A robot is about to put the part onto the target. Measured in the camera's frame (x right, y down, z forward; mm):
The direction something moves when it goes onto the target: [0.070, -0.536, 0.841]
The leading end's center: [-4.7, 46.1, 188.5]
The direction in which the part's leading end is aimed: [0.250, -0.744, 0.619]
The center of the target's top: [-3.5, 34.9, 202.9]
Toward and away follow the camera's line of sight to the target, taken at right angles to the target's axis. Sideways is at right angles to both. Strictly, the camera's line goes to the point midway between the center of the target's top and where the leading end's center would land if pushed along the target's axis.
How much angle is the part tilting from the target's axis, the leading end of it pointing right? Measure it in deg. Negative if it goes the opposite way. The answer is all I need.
+9
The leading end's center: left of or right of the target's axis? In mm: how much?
0.3 mm right
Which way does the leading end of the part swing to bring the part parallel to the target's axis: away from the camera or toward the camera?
Away
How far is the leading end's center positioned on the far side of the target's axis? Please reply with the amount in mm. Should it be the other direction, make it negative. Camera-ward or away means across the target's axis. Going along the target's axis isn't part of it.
+1.6
